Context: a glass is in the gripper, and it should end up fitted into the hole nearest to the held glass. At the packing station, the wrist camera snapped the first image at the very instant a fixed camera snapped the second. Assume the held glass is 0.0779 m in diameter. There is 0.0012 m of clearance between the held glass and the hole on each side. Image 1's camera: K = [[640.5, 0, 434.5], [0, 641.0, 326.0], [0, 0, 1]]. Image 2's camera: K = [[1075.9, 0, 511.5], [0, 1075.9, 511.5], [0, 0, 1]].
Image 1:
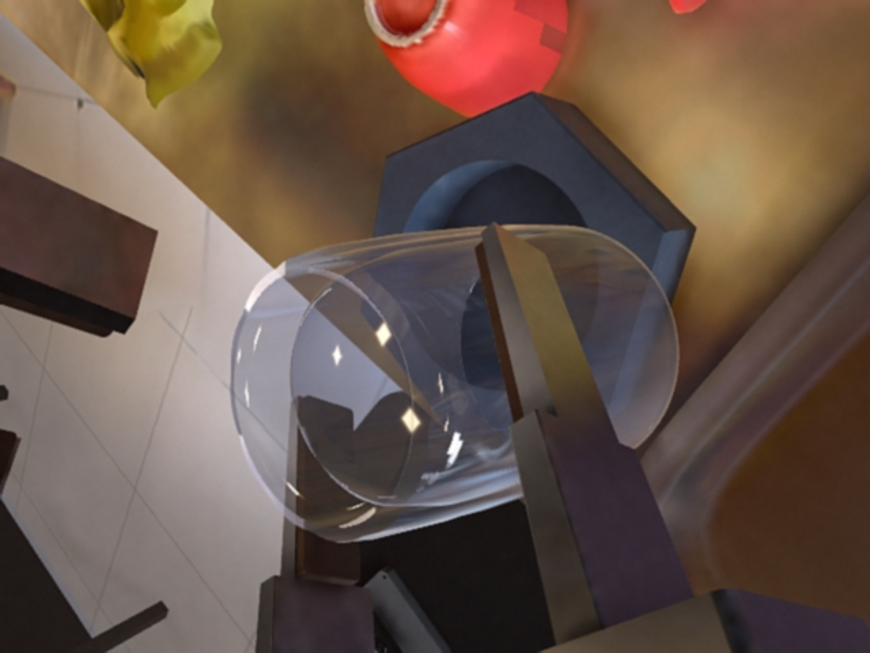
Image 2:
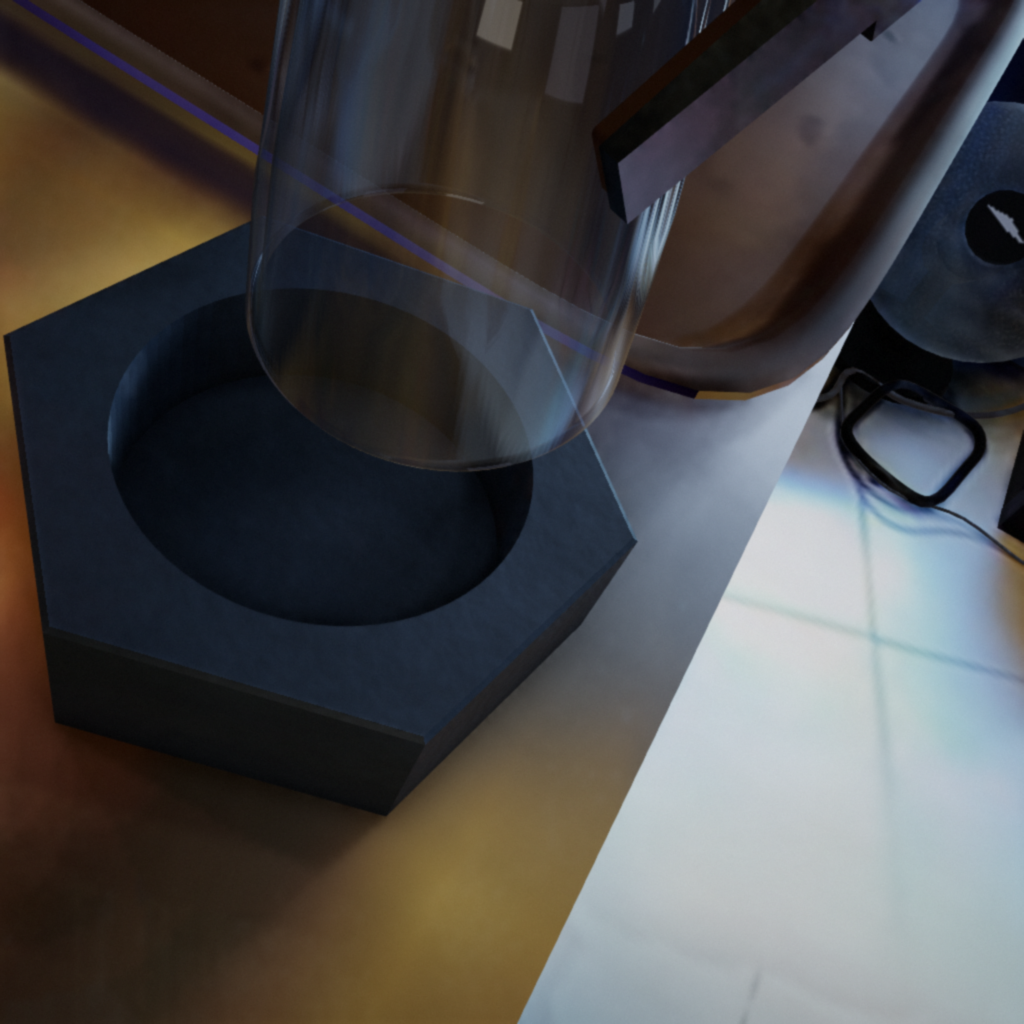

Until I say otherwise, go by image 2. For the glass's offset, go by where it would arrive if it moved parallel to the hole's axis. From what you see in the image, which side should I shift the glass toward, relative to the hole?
The left
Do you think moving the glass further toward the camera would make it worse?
No
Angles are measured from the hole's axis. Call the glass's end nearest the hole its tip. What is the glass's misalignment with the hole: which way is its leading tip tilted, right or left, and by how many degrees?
Right, 4 degrees
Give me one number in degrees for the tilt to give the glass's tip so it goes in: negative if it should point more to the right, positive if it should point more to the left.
+4°
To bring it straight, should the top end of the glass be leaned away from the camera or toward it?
Lean it 3 degrees away from the camera.
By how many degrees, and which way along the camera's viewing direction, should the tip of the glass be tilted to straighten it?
3° toward the camera
